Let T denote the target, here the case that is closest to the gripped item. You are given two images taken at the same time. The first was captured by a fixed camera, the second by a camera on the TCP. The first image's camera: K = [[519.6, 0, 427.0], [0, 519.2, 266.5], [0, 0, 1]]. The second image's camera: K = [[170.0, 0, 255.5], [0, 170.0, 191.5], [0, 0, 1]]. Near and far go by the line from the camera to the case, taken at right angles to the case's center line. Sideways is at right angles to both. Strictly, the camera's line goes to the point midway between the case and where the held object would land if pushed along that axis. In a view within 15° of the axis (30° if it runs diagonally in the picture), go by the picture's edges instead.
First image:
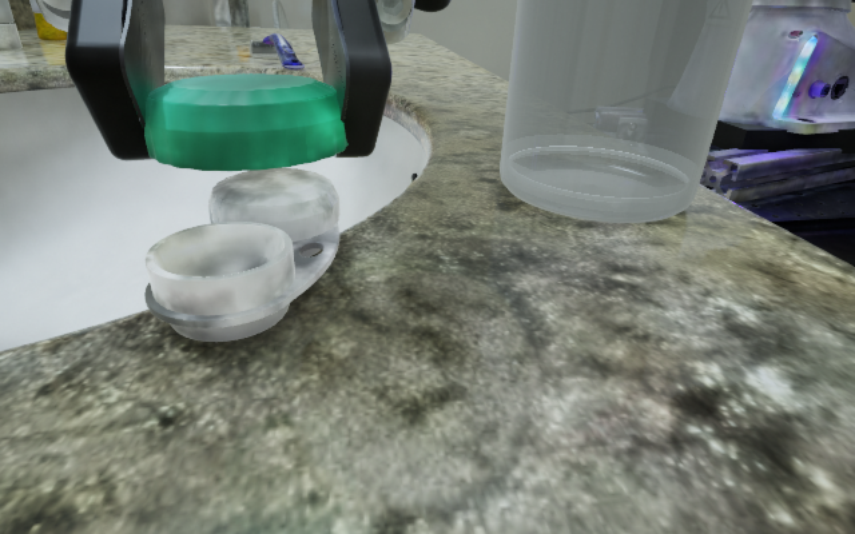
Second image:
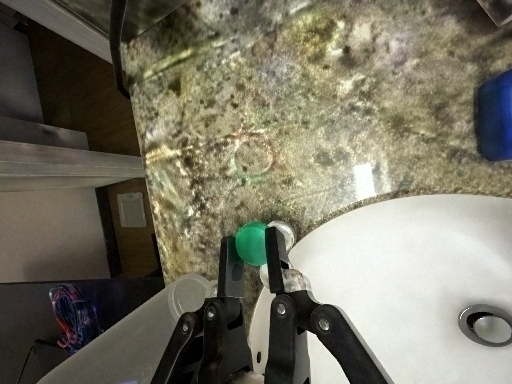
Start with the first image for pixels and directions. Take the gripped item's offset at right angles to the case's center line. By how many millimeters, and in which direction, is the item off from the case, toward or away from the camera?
9 mm toward the camera
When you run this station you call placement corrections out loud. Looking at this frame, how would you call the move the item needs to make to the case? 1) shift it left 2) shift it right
1
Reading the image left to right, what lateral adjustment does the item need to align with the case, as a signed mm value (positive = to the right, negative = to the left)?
-8 mm
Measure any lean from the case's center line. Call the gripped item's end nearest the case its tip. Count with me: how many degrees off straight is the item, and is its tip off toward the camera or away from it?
2 degrees, toward the camera.
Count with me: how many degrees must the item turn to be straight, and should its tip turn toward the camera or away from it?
2 degrees, away from the camera.
